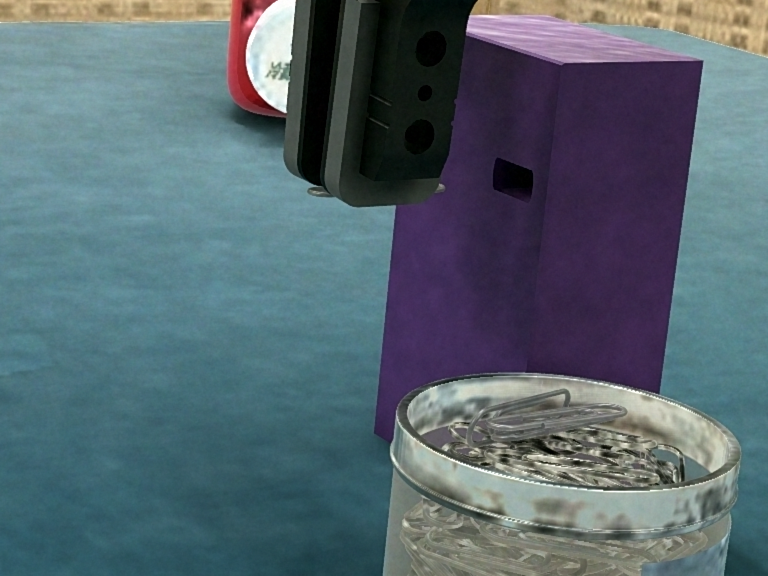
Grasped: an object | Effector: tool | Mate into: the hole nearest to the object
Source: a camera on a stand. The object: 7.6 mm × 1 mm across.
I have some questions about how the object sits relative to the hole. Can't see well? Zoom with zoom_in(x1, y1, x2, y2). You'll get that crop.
zoom_in(370, 100, 550, 280)
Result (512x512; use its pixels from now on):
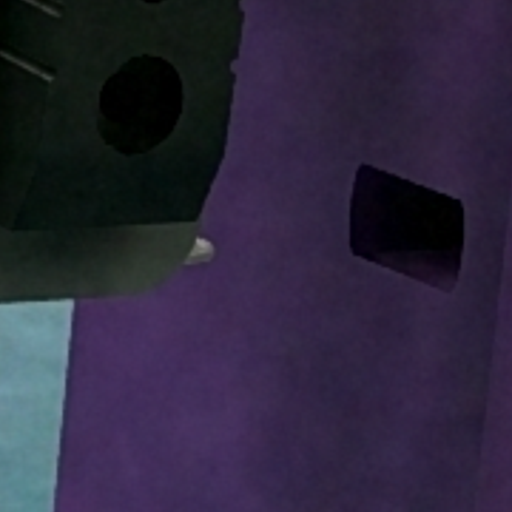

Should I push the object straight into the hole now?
No. Twist the object 3° clockwise, as seen from its tail end. Then guide it straight in.
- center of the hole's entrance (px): (405, 227)
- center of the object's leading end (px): (204, 245)
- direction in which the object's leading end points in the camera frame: [0.84, -0.07, 0.54]
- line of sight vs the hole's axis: 54°
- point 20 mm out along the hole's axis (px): (162, 240)
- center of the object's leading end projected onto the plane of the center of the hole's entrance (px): (399, 235)
